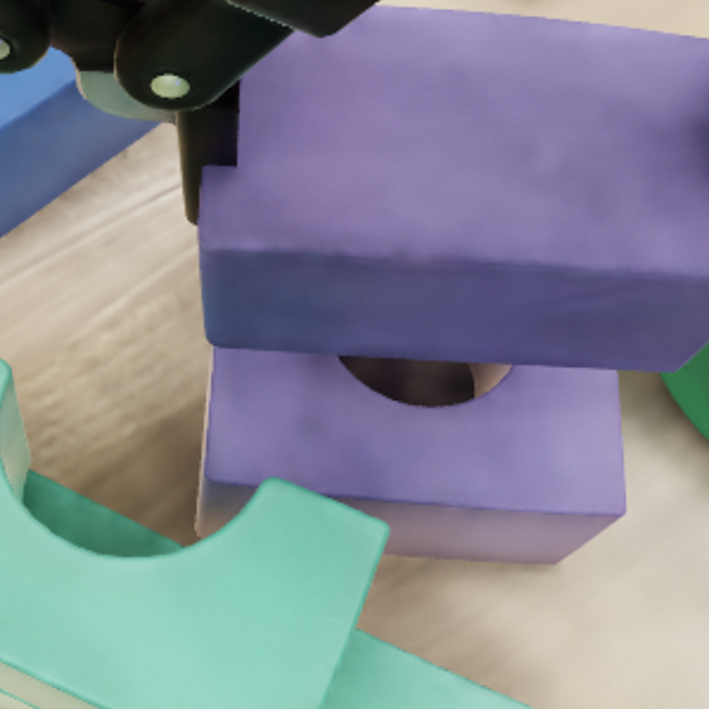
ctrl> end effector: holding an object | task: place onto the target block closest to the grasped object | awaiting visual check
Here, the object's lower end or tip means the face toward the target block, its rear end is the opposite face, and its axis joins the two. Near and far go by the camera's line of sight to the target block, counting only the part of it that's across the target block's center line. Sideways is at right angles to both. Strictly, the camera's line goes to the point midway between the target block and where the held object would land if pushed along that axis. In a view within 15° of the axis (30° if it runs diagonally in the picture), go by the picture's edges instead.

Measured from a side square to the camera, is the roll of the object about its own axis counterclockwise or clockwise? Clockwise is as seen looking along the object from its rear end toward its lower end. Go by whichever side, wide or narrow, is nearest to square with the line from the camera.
Counterclockwise

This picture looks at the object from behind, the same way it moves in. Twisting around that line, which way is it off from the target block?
Counterclockwise.

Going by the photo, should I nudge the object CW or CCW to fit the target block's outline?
Nudge it 2° CW.

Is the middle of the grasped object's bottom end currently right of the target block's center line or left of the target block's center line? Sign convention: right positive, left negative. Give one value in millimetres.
-0.2

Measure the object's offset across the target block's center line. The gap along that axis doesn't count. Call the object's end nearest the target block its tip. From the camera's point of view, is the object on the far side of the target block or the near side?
The near side

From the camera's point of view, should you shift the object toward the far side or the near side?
The far side

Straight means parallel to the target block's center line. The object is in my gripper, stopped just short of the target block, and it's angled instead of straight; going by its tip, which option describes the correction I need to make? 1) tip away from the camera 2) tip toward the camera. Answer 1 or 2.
2

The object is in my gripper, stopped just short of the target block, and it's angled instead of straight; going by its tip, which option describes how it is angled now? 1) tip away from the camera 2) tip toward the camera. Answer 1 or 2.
1
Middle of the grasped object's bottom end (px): (451, 249)
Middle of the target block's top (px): (424, 308)
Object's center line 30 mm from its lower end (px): (492, 156)
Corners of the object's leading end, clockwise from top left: (219, 130), (660, 164), (683, 375), (203, 350)
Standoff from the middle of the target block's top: 29.9 mm
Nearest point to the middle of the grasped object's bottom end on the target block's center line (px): (464, 222)
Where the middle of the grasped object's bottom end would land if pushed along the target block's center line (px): (411, 333)
